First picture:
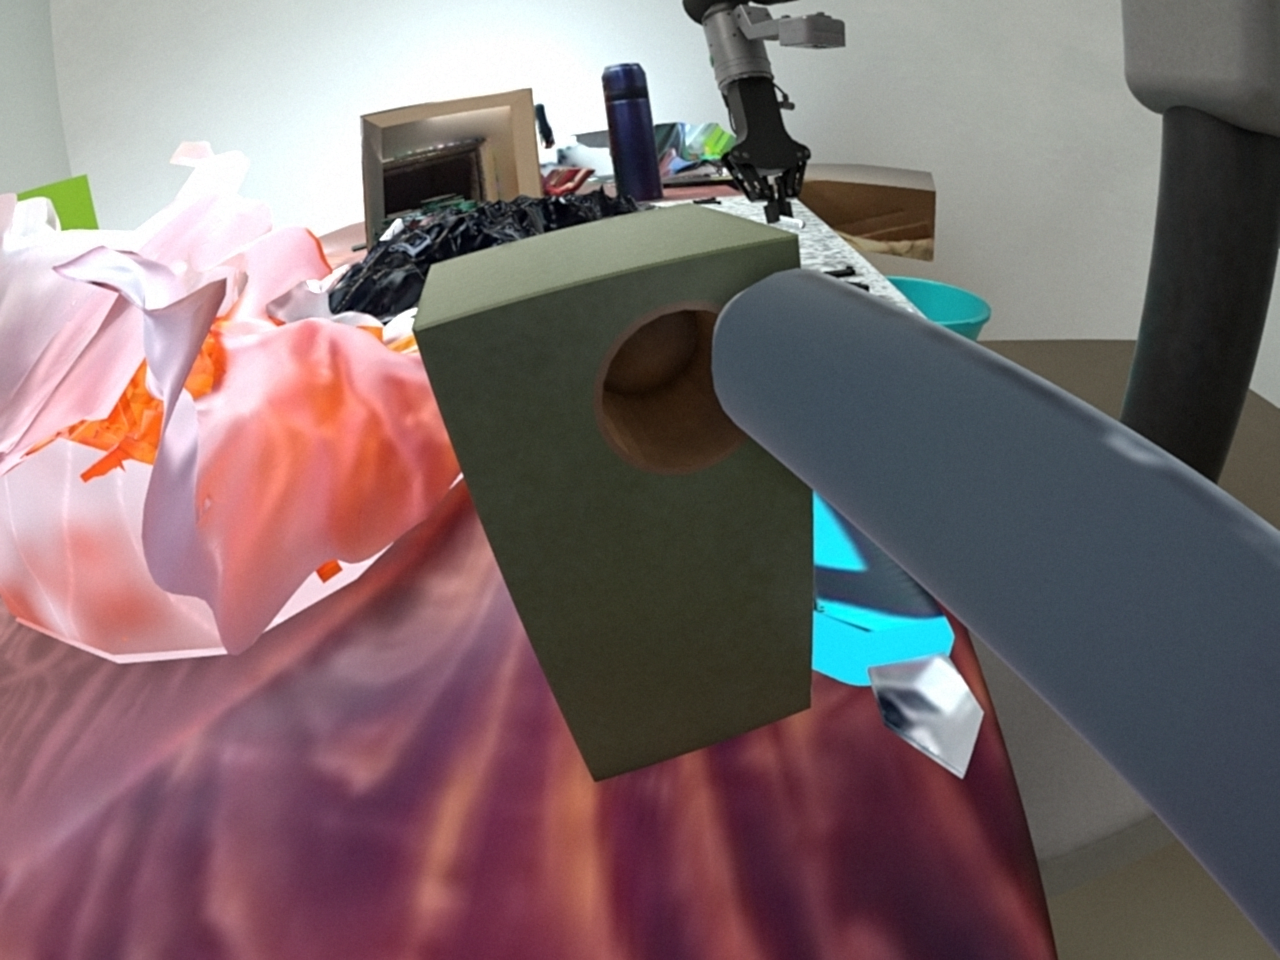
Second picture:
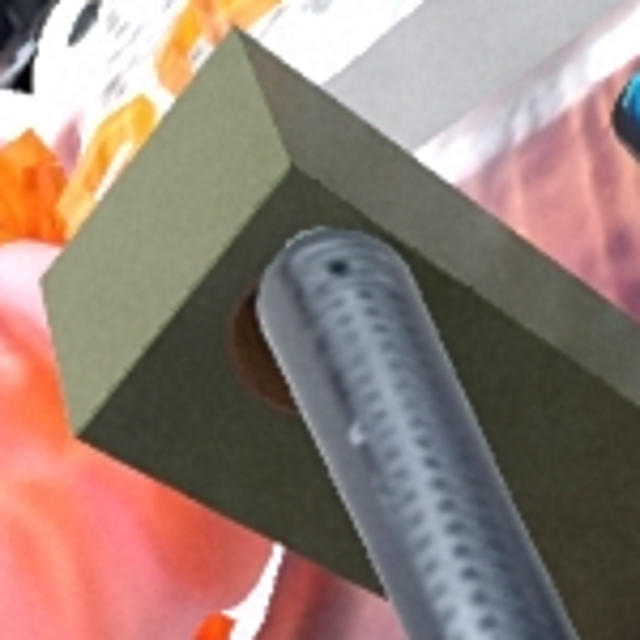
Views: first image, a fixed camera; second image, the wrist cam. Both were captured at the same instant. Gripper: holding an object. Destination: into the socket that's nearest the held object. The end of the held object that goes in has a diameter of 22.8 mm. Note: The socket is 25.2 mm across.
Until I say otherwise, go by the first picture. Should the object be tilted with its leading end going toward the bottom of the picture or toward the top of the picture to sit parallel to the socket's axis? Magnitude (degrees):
up, 0.9 degrees
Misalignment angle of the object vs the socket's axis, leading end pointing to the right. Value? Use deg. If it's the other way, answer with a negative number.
-0.6
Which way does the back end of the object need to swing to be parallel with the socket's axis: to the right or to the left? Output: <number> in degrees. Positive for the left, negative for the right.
0.6
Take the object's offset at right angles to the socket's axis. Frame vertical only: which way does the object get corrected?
Toward the bottom
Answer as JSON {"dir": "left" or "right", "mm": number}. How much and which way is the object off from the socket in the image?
{"dir": "right", "mm": 9}
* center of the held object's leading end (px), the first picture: [758, 334]
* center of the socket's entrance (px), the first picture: [686, 392]
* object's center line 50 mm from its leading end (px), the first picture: [1016, 518]
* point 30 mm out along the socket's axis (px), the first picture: [774, 496]
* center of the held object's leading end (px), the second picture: [324, 271]
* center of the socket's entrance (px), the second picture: [317, 339]
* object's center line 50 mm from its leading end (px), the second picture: [396, 449]
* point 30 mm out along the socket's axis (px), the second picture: [357, 445]
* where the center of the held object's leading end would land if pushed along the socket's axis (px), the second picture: [320, 260]
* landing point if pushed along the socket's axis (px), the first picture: [748, 327]
